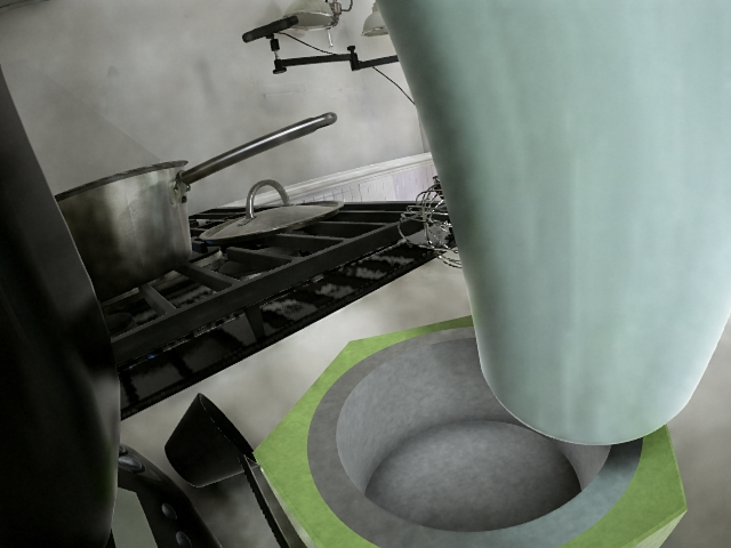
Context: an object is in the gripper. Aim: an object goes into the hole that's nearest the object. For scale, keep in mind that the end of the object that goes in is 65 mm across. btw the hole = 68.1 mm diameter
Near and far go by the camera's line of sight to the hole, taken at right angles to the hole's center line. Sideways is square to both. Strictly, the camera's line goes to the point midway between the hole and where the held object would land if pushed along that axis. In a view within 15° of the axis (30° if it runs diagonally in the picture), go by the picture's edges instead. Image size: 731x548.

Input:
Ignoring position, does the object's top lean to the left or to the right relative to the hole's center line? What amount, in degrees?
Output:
0°
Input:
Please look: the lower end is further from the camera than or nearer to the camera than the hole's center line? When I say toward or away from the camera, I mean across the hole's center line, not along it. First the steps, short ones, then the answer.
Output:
Lower end at x=589, y=361, hole at x=474, y=408
Gap along the axis ≈ 5.3 mm
Pushed straight in, it lands at x=586, y=378
Its miss has a component of 37.7 px further from the camera
Scale that way ≈ 2.52 px/mm
Offset = 37.7 / 2.52 = 15.0 mm
Answer: Further
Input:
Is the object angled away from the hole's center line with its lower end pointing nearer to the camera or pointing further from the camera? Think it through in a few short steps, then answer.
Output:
Lower end at x=589, y=361
50 mm back along its center line: x=601, y=160
If it were straight, that would be at x=598, y=158
The difference has a component of 3.6 px nearer to the camera
At about 0.9 px/mm, that's 3.6 / 0.9 = 4.0 mm
Its top leans asin(4.0 / 50) = 5° that way, so its lower end points further from the camera
Answer: Further
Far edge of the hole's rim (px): x=495, y=337
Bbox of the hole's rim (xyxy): [336, 337, 613, 531]
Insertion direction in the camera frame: [0.17, 0.93, 0.33]
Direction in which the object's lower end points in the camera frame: [0.20, 0.90, 0.39]
